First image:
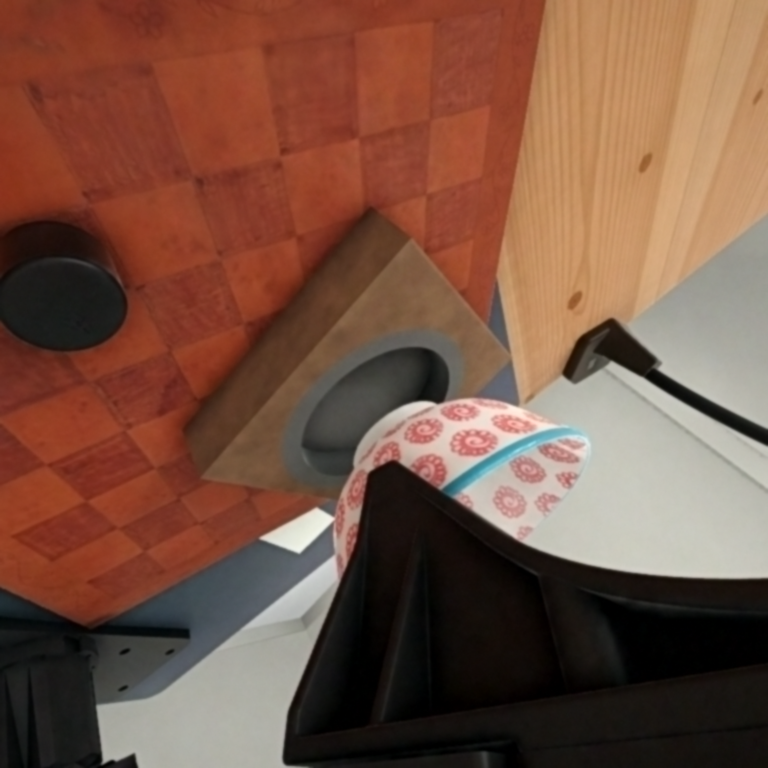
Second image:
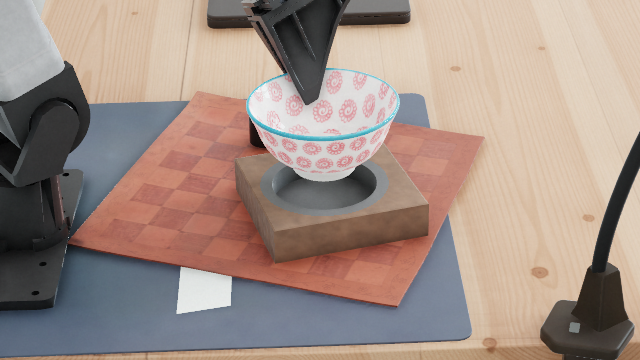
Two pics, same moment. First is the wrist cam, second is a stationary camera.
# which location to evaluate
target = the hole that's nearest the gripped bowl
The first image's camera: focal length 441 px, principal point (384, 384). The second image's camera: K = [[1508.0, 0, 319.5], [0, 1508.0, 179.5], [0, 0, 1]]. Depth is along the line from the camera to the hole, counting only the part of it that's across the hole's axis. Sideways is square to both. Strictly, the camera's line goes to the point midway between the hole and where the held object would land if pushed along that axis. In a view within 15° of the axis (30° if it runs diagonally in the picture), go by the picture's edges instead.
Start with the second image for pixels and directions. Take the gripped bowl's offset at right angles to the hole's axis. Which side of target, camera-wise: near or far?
Near.
